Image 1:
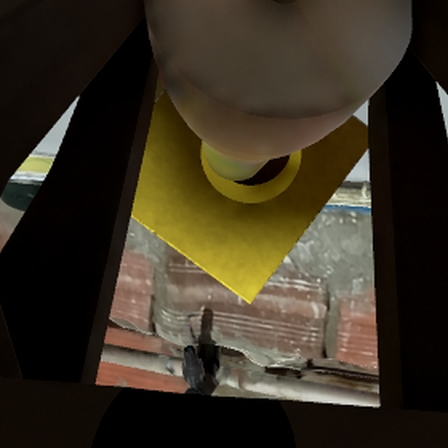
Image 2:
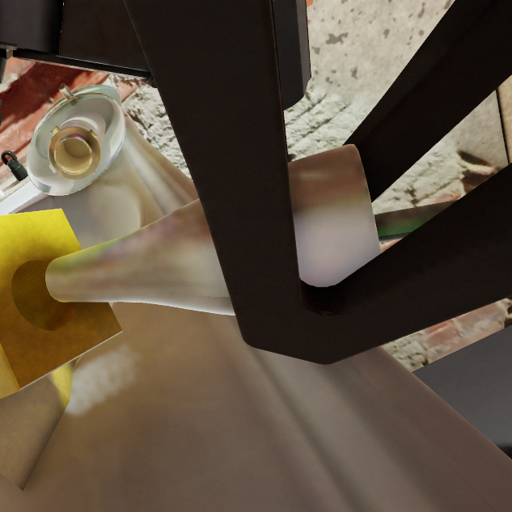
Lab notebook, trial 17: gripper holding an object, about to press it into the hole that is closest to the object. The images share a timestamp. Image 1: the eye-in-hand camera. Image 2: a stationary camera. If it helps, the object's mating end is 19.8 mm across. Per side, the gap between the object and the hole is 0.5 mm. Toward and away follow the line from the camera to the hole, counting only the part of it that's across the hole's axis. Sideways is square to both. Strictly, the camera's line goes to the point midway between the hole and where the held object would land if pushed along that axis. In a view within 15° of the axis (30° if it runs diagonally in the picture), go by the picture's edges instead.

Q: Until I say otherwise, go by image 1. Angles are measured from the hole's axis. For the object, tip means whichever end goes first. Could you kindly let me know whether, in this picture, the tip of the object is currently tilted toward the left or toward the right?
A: The tip is tilted toward the left.
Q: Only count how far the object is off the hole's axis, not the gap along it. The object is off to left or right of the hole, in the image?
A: Left
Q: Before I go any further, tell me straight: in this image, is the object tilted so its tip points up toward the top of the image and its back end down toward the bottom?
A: No
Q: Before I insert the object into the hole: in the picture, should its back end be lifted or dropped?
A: Dropped
